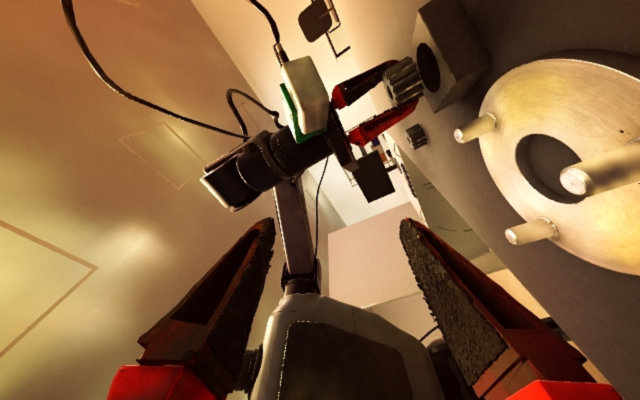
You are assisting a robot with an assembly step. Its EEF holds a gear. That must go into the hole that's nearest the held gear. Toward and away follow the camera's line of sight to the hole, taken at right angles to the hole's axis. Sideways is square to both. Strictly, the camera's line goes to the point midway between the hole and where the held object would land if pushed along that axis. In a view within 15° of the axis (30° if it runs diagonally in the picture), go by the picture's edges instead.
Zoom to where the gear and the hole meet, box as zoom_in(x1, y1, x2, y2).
zoom_in(350, 30, 460, 140)
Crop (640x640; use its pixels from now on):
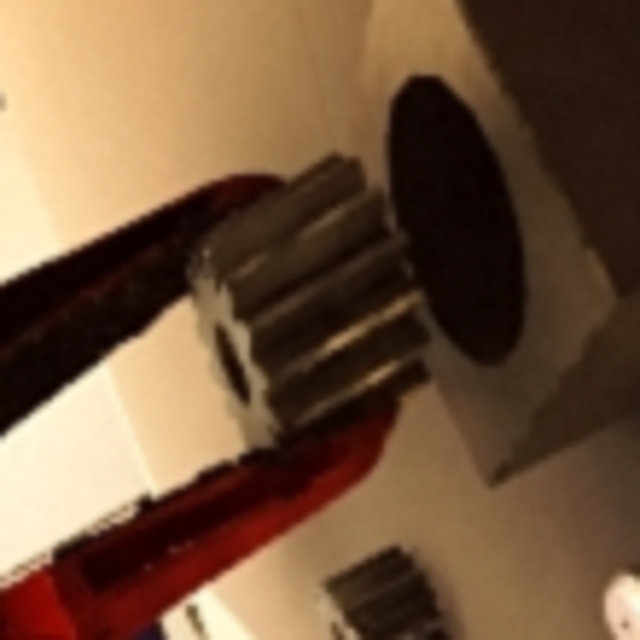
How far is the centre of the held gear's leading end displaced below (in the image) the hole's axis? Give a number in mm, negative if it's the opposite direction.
0.9
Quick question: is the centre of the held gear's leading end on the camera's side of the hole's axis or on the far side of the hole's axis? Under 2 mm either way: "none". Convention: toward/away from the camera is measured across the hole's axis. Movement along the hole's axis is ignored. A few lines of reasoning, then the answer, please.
Leading end at [376, 280], hole at [452, 229]
Gap along the axis ≈ 8.3 mm
Pushed straight in, it lands at [426, 251]
Its miss has a component of 32.3 px away from the camera
Scale that way ≈ 2.53 px/mm
Offset = 32.3 / 2.53 = 12.8 mm
Answer: far side
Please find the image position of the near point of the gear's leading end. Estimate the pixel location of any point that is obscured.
[418, 256]
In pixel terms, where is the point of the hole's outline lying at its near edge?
[511, 193]
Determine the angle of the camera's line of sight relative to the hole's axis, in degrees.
70
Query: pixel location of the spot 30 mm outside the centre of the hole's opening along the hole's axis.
[268, 339]
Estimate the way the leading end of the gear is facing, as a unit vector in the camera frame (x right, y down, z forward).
[0.86, -0.40, -0.31]
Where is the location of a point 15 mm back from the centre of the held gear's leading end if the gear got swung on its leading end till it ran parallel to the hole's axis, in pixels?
[291, 331]
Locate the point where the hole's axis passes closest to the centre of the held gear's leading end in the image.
[399, 261]
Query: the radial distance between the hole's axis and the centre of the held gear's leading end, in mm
12.8
